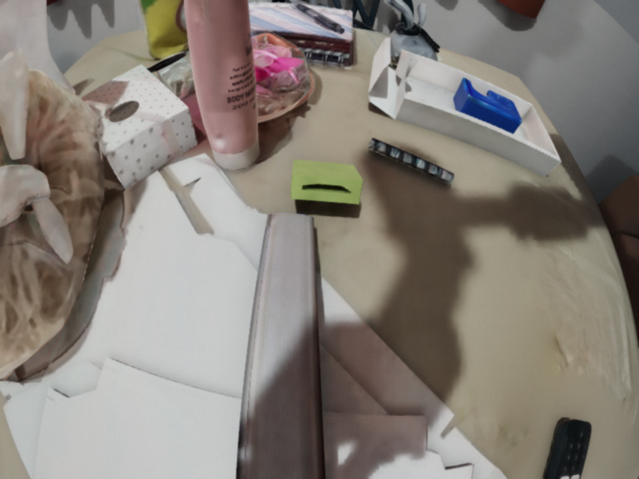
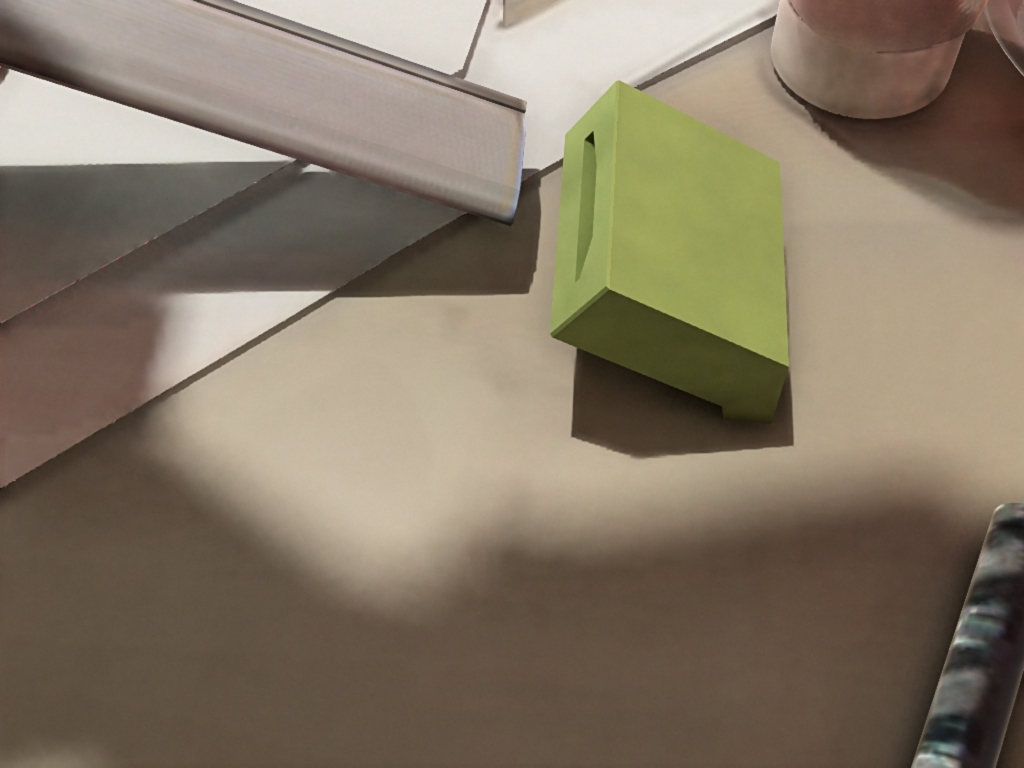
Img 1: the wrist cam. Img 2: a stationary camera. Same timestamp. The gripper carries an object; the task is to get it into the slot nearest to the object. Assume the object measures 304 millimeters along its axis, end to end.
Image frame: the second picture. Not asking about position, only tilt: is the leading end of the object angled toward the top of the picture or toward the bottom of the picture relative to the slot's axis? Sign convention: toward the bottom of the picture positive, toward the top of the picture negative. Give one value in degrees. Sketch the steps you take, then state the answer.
Leading end at (520, 160)
50 mm back along its center line: (270, 77)
If it were straight, that would be at (282, 49)
The difference has a component of 31.2 px toward the bottom of the picture
At about 5.56 px/mm, that's 31.2 / 5.56 = 5.6 mm
Its back end leans asin(5.6 / 50) = 6° that way, so its leading end points toward the top of the picture
Answer: -6
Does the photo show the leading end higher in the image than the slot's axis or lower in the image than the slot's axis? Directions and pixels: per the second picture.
Higher
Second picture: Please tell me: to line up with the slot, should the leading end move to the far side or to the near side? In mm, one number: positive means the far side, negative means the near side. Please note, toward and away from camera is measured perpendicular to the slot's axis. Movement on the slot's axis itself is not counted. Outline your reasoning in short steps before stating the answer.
The second picture: leading end at (520, 160), slot at (587, 201)
The first picture: leading end at (290, 215), slot at (327, 188)
Let g be the gap along the axis, d the offset away from the second picture's camera, and s the offset downward in the second picture
s ≈ -1.7 mm
In the second picture it looks 15.2 mm out along the axis: 0.92 g + 0.4 d = 15.2
In the first picture it looks -27.8 mm across the axis (right is positive): -0.9 d + 0.43 s = -27.8
Solving: g = 3.4 mm, d = 30.1 mm
Answer: -30.1
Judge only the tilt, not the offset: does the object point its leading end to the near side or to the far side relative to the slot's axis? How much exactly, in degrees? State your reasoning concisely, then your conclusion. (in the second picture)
If it were straight, the object would be seen about 70° from end-on
It's seen about 77° from end-on
Its back end leans 77 - 70 = 7° to the far side, so its leading end points to the near side
Answer: Near side, 7 deg
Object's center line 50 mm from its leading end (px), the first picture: (287, 269)
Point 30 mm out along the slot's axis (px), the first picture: (331, 206)
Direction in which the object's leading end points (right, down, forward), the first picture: [-0.04, -0.64, 0.77]
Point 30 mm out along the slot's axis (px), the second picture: (436, 131)
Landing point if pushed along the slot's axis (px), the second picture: (536, 167)
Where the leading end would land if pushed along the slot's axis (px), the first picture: (290, 213)
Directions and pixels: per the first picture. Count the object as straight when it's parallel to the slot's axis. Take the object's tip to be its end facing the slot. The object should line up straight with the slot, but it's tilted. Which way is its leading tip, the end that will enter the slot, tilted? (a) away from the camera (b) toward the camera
b
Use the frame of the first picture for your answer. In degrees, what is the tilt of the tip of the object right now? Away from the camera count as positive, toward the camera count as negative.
-9°
